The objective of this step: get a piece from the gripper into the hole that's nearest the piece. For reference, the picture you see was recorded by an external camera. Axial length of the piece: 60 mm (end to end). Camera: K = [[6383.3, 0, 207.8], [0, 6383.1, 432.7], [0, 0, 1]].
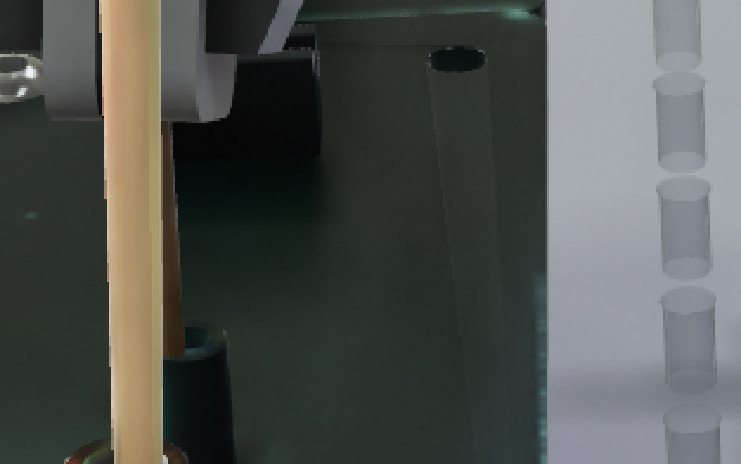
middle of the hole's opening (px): [187, 338]
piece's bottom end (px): [173, 353]
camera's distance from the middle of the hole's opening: 63.4 cm
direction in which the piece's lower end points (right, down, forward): [0.05, 0.86, 0.50]
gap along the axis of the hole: 2.9 mm
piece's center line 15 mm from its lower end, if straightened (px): [161, 218]
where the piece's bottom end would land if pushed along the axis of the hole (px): [175, 378]
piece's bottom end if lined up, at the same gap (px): [185, 312]

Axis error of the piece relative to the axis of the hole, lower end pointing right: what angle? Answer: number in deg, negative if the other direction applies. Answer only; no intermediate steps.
-1

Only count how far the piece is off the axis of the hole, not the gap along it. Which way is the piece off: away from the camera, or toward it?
toward

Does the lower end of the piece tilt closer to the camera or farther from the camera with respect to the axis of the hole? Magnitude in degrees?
0°
